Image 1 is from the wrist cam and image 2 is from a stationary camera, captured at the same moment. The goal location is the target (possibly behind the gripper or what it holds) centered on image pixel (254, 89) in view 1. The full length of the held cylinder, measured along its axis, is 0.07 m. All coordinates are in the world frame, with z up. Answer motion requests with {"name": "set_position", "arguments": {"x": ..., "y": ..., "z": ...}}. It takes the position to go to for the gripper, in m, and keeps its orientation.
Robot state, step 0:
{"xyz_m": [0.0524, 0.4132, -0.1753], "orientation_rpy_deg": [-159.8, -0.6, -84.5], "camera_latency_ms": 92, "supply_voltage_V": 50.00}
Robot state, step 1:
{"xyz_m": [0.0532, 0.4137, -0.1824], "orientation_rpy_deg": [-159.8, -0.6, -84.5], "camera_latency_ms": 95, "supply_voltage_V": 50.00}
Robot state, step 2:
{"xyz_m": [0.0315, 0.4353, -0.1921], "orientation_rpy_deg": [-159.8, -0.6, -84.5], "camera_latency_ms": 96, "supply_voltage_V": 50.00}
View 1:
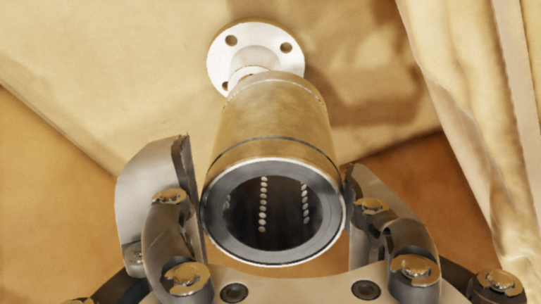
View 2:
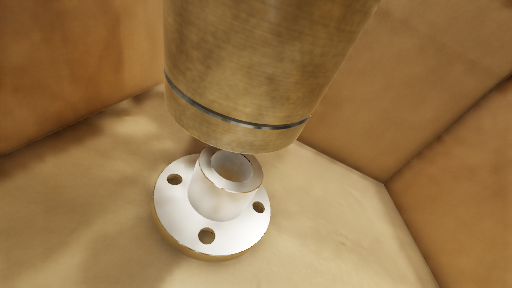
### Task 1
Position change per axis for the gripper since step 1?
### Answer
[-0.0217, 0.0216, -0.0097]
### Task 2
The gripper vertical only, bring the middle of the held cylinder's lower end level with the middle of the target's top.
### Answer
{"name": "set_position", "arguments": {"x": 0.0315, "y": 0.4353, "z": -0.2146}}
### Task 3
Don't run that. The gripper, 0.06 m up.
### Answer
{"name": "set_position", "arguments": {"x": 0.0315, "y": 0.4353, "z": -0.1321}}
